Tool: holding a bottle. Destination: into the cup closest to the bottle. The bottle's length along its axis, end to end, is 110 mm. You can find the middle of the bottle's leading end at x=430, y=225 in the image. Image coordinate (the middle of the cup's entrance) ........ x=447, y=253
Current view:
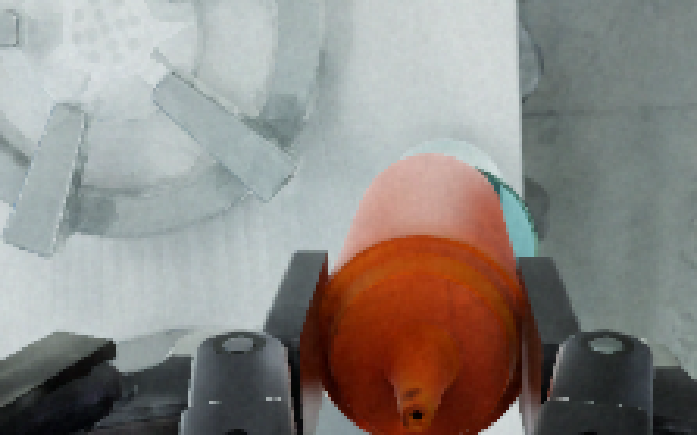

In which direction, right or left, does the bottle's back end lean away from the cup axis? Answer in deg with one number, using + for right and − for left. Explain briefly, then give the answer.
Leading end at x=430, y=225
50 mm back along its center line: x=426, y=284
If it were straight, that would be at x=430, y=286
The difference has a component of 4.8 px left
At about 5.34 px/mm, that's 4.8 / 5.34 = 0.9 mm
Its back end leans asin(0.9 / 50) = 1° that way, so its leading end points right
=> -1

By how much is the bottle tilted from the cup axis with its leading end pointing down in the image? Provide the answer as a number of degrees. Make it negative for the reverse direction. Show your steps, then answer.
Leading end at x=430, y=225
50 mm back along its center line: x=426, y=284
If it were straight, that would be at x=430, y=286
The difference has a component of 2.3 px up in the image
At about 5.13 px/mm, that's 2.3 / 5.13 = 0.4 mm
Its back end leans asin(0.4 / 50) = 0° that way
=> 0

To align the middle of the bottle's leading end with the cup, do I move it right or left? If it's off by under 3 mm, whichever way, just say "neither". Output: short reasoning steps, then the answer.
Leading end at x=430, y=225, cup at x=447, y=253
Gap along the axis ≈ 27.1 mm
Pushed straight in, it lands at x=430, y=201
Its miss has a component of 18.1 px left
Scale that way ≈ 3.88 px/mm
Offset = 18.1 / 3.88 = 4.7 mm
=> right

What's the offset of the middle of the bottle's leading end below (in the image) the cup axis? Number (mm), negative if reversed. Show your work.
Leading end at x=430, y=225, cup at x=447, y=253
Gap along the axis ≈ 27.1 mm
Pushed straight in, it lands at x=430, y=201
Its miss has a component of 52.1 px up in the image
Scale that way ≈ 3.77 px/mm
Offset = 52.1 / 3.77 = 13.8 mm
=> -13.8

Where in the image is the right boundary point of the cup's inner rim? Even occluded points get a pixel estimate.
x=535, y=254

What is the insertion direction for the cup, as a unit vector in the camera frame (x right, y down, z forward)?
[0.06, -0.23, 0.97]

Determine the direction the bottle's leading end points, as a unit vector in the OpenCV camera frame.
[0.08, -0.22, 0.97]

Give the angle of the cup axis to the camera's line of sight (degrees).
15
